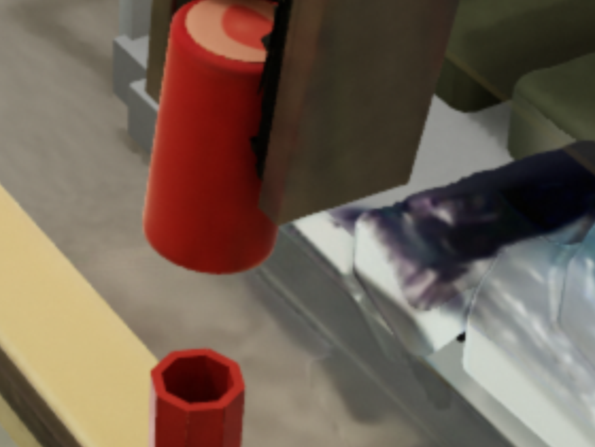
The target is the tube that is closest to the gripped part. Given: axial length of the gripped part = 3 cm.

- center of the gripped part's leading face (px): (208,233)
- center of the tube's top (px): (198,378)
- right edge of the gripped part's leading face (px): (275,242)
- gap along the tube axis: 25 mm
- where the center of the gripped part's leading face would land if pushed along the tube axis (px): (201,381)
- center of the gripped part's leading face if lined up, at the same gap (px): (204,231)
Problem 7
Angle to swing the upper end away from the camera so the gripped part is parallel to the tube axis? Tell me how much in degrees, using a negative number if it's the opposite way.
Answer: 0
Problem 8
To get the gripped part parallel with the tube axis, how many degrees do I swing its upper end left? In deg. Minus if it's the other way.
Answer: 6
